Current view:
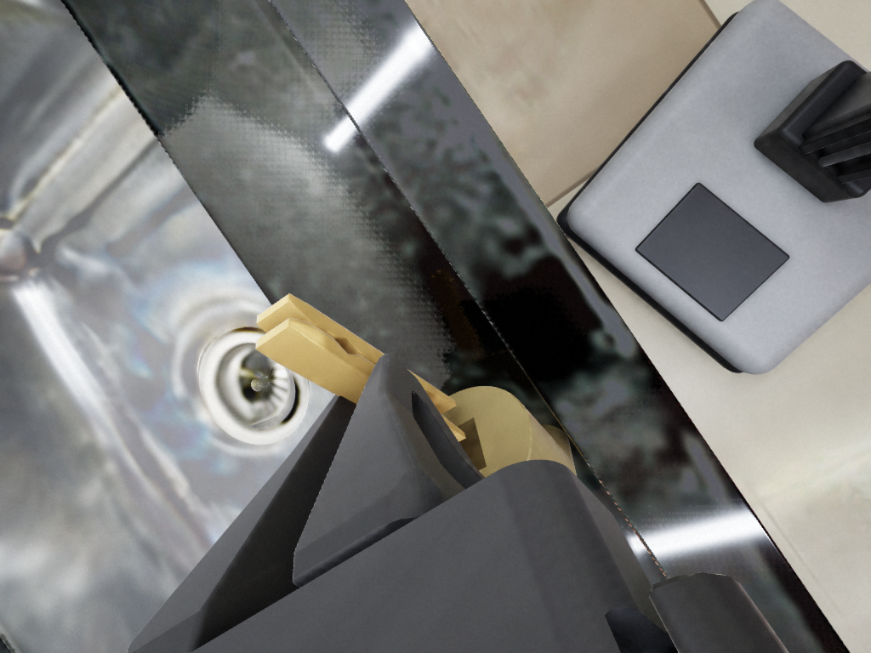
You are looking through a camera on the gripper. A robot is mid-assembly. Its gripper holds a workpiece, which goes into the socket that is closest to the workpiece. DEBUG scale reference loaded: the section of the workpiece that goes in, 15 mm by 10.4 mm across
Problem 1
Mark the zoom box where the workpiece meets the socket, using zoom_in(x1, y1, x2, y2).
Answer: zoom_in(360, 360, 550, 550)
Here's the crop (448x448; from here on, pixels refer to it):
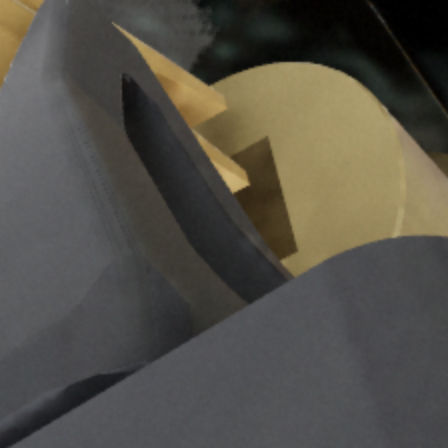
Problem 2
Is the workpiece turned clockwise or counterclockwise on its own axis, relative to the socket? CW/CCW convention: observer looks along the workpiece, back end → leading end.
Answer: Clockwise
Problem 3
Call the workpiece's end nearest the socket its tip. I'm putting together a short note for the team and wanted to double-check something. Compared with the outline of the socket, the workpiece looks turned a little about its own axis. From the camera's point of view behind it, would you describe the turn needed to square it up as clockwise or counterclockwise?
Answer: Counterclockwise
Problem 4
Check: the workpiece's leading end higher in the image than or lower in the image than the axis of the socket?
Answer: Higher
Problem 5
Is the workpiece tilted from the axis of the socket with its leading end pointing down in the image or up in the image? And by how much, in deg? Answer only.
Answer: Up, 6°
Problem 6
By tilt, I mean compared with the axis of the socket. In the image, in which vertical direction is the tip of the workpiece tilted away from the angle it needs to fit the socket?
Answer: Up
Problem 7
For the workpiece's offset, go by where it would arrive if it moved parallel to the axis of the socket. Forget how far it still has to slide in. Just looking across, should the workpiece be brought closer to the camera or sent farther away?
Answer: closer
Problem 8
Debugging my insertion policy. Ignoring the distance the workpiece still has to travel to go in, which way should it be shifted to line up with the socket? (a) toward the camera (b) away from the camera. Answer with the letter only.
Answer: a
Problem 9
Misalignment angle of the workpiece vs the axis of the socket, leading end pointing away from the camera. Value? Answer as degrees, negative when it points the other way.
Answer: 12
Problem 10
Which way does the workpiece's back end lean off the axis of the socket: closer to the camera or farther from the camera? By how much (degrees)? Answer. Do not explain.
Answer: Closer, 12°
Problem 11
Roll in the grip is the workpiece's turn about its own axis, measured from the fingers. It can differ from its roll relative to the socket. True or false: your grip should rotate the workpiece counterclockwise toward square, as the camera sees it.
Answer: True
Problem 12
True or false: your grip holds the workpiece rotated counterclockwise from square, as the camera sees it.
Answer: False
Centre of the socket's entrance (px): (235, 216)
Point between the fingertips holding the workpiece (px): (49, 46)
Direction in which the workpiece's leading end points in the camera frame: [0.52, 0.46, 0.72]
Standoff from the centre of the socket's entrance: 5.8 mm
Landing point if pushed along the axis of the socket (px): (228, 173)
